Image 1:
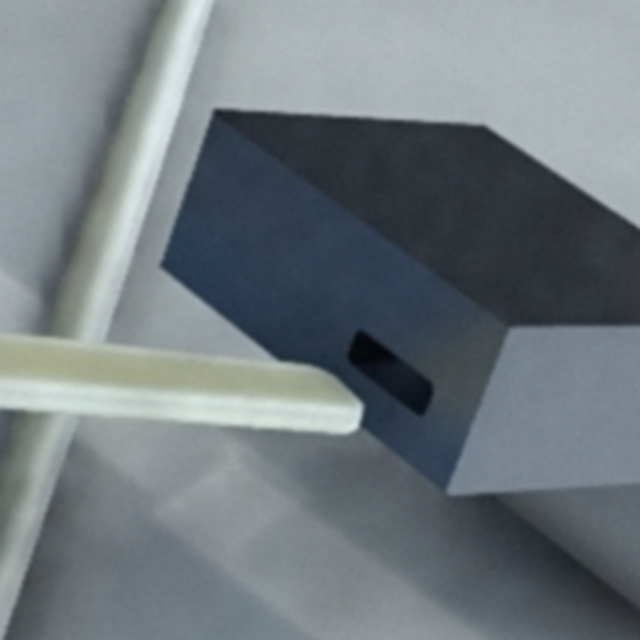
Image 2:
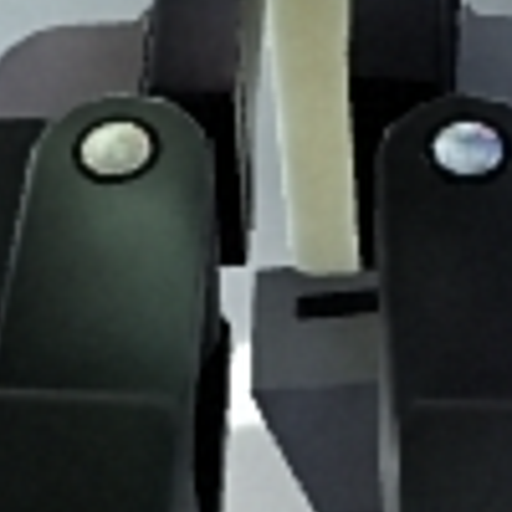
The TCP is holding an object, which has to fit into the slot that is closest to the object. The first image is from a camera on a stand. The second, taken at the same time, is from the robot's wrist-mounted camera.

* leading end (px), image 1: (346, 400)
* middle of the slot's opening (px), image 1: (390, 372)
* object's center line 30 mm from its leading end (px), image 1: (32, 371)
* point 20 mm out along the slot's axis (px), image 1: (215, 376)
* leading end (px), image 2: (331, 266)
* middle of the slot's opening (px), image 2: (339, 304)
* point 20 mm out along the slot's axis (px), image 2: (298, 212)
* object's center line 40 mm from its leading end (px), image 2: (323, 55)
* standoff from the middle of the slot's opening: 4.1 mm
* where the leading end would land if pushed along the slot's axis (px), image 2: (338, 284)
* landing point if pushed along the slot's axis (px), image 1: (380, 399)

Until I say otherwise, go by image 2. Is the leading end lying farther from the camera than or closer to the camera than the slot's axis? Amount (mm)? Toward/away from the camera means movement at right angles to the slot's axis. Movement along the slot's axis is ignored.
farther, 2.4 mm

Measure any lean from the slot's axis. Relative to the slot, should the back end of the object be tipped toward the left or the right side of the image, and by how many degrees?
Toward the left side, 11 degrees

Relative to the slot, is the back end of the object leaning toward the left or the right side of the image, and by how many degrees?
Toward the right side, 11 degrees

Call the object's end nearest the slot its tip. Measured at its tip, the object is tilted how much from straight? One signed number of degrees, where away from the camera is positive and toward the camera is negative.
+4°

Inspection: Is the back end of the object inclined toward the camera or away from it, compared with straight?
The back end is inclined 4° toward the camera.

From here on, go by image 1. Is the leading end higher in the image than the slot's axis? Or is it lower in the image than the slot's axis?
lower

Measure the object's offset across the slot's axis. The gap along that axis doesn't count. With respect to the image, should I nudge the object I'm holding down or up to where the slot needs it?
up

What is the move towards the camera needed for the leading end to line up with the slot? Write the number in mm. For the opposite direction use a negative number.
1.2

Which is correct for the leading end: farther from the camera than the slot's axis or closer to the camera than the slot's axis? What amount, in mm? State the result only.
farther, 1.2 mm
